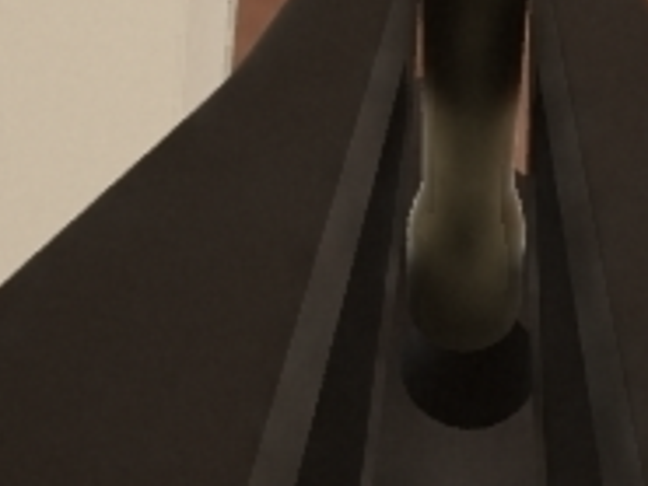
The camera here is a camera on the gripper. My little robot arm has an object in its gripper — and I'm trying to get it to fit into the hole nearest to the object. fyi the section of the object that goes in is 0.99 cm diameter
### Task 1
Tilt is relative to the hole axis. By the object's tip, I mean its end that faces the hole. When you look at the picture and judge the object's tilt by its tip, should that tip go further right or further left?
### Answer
The tip should go further left.
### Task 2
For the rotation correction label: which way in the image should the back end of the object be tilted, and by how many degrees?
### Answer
Right, 2°
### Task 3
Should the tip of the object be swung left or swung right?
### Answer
It should be swung left.
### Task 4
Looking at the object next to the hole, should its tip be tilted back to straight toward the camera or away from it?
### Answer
Its tip should be tilted back away from the camera.
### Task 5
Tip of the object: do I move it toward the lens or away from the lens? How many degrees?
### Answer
Away from the lens, 7°
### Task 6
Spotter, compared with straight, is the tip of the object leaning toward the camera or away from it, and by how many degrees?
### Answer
Toward the camera, 7°
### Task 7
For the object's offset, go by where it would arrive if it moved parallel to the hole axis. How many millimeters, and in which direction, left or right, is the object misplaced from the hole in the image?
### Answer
0.9 mm, left
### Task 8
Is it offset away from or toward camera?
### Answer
Away
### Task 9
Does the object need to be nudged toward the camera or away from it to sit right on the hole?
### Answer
Toward it
